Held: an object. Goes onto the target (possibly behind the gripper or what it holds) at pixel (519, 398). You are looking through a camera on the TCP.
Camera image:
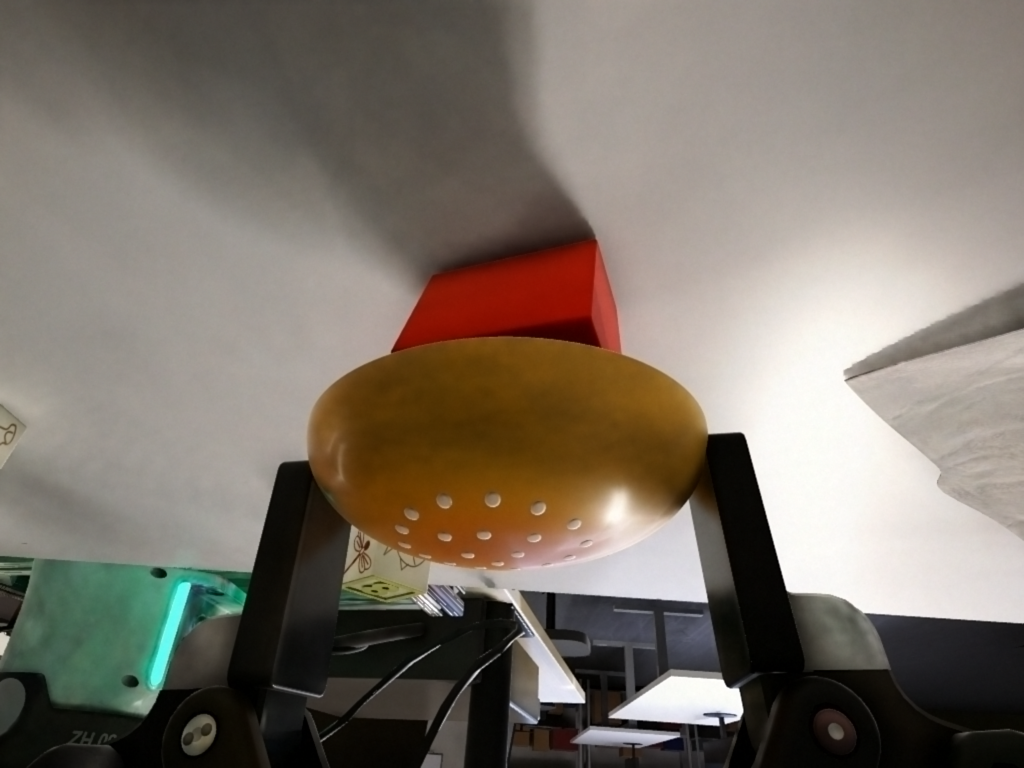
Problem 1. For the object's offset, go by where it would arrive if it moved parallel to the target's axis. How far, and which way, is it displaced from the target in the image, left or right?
1.7 mm left
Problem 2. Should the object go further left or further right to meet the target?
right
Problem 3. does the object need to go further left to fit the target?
no
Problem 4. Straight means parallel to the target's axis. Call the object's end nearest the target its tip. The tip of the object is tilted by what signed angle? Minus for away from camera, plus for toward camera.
+3°
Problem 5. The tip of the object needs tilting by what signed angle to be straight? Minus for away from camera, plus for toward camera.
-3°
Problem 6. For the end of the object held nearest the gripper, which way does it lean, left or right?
right
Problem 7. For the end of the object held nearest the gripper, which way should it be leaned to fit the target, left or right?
left
